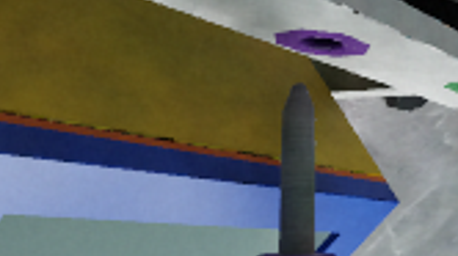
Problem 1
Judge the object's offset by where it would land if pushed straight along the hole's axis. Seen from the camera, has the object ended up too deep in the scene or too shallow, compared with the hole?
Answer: Too deep
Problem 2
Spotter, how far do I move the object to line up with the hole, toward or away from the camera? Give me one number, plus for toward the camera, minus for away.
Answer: +3.3 mm
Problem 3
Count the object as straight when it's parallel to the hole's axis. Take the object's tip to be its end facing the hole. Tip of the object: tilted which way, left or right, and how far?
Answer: 7° to the left
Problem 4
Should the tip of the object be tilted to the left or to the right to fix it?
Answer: The tip should be tilted to the right.
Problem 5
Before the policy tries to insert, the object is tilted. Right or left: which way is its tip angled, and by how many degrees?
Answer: Left, 7 degrees
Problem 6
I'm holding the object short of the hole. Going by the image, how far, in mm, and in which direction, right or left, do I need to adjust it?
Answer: 3.1 mm, right
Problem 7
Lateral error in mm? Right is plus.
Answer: -3.1 mm
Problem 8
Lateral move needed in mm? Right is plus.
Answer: 3.1 mm
